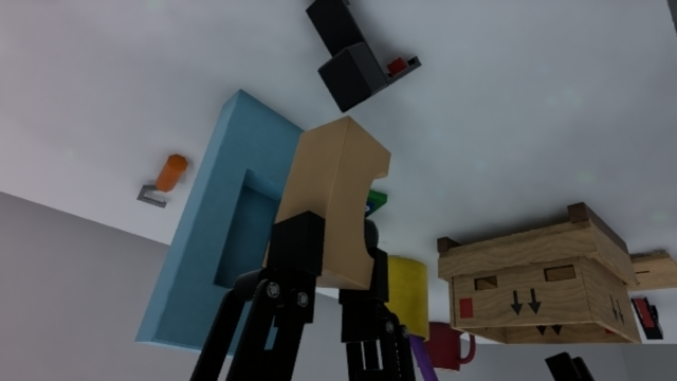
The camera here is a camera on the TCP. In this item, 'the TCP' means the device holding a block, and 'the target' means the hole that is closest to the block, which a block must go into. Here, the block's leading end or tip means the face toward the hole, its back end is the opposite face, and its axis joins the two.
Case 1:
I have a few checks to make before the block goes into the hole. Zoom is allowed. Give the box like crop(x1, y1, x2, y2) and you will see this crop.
crop(150, 50, 450, 350)
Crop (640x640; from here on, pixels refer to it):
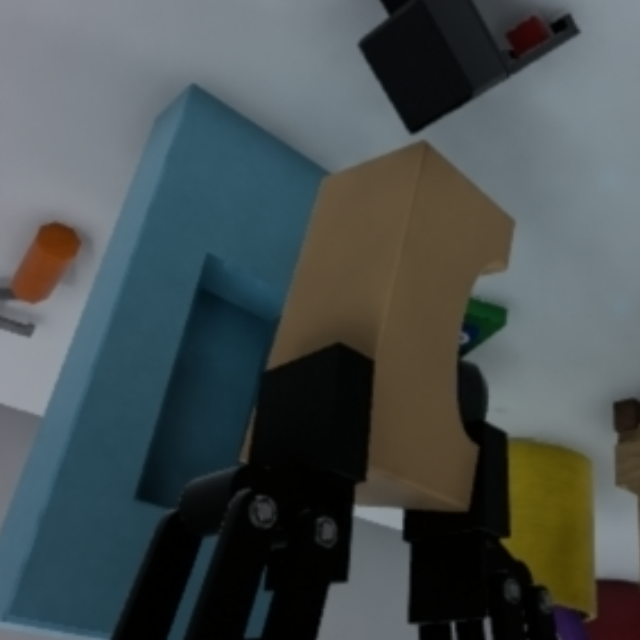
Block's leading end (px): (337, 338)
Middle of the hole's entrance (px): (231, 388)
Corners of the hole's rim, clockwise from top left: (206, 251), (306, 303), (257, 535), (133, 499)
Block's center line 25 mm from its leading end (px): (432, 323)
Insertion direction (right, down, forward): [-0.68, 0.29, 0.67]
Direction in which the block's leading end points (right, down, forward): [-0.73, 0.15, 0.67]
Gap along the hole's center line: 37.6 mm
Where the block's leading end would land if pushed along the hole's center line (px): (236, 380)

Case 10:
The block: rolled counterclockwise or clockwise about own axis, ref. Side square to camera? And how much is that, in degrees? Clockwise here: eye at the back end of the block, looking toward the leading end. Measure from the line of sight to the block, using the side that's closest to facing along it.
Clockwise, 31°

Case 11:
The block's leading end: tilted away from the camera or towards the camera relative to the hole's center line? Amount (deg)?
0°

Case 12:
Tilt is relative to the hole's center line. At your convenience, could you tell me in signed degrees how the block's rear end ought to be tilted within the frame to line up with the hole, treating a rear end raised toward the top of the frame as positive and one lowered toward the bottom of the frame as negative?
+9°

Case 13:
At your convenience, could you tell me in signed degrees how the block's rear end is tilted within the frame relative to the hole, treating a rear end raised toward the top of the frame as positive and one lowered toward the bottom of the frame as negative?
-9°

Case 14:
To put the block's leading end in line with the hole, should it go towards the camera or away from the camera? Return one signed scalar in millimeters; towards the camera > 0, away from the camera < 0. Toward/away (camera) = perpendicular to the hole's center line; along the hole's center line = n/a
2.0

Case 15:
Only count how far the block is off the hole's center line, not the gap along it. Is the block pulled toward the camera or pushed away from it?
pushed
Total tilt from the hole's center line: 9°
